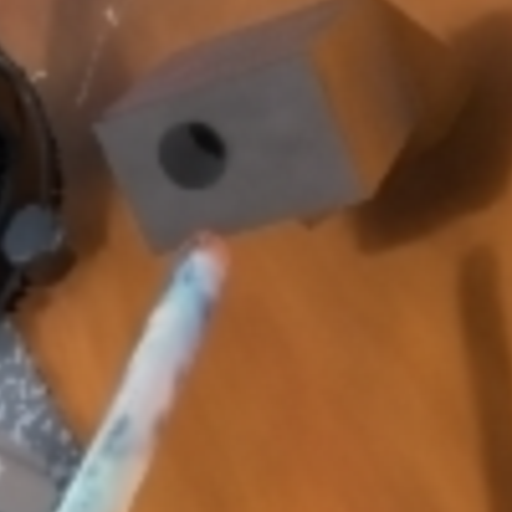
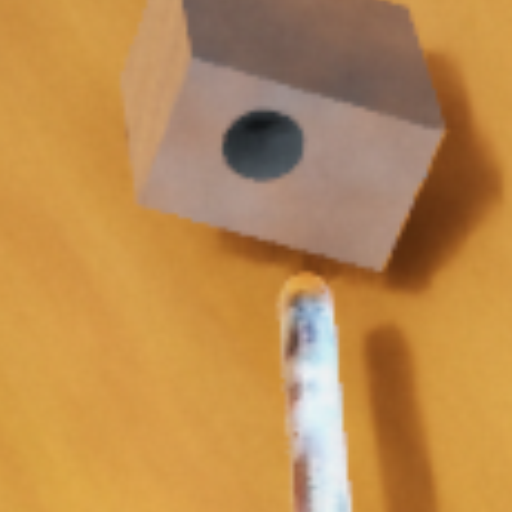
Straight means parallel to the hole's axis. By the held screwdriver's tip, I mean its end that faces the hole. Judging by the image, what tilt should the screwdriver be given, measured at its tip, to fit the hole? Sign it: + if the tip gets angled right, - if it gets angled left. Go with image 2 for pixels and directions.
-3°
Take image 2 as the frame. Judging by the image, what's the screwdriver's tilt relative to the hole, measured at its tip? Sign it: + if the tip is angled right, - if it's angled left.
3°
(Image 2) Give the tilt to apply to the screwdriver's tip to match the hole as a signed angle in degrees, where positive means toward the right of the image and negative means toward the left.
-3°
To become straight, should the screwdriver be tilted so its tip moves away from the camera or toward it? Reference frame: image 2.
It should be tilted so its tip moves away from the camera.
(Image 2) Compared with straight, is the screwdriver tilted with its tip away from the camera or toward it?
It's tilted with its tip toward the camera.
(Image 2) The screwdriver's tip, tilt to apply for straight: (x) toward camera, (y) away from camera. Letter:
y
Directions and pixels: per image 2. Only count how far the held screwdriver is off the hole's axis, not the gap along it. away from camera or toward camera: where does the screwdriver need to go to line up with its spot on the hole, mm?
toward camera, 10 mm
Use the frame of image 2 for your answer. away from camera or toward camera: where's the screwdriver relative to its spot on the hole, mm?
away from camera, 10 mm
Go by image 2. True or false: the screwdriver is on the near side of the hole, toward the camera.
False
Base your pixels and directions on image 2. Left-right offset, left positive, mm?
-1 mm
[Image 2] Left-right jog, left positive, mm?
1 mm
